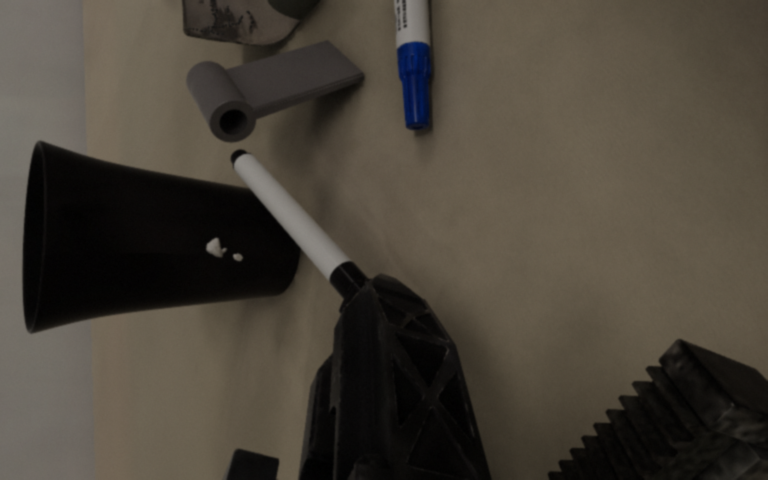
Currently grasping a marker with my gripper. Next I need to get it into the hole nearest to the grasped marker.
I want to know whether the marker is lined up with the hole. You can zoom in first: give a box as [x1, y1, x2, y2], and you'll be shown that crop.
[170, 60, 310, 200]
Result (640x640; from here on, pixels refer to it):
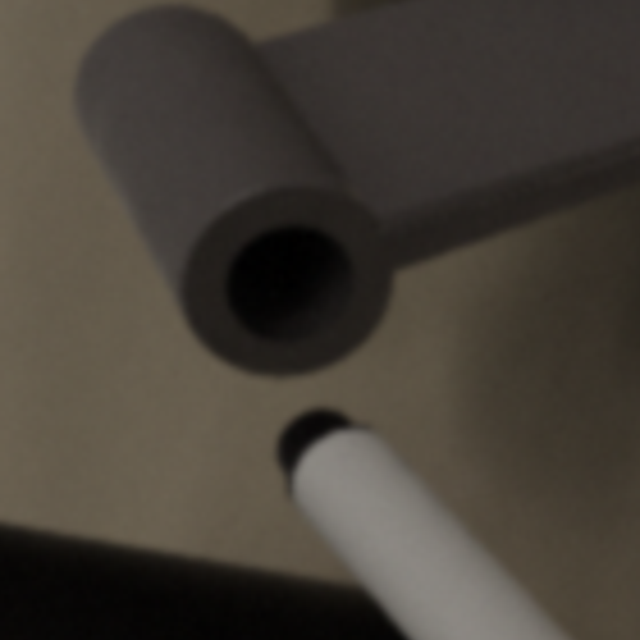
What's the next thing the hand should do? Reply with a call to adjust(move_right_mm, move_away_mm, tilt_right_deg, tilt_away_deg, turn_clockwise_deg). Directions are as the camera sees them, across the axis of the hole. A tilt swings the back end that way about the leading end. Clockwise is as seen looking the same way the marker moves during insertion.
adjust(5.5, 4.6, -7, -3, 0)
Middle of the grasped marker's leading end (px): (315, 444)
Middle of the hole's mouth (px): (290, 284)
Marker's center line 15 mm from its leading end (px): (397, 537)
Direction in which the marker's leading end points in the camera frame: [-0.60, -0.59, 0.54]
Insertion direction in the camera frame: [-0.49, -0.63, 0.60]
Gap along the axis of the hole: 29.6 mm
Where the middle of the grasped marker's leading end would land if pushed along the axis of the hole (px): (215, 274)
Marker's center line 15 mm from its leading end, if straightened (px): (373, 544)
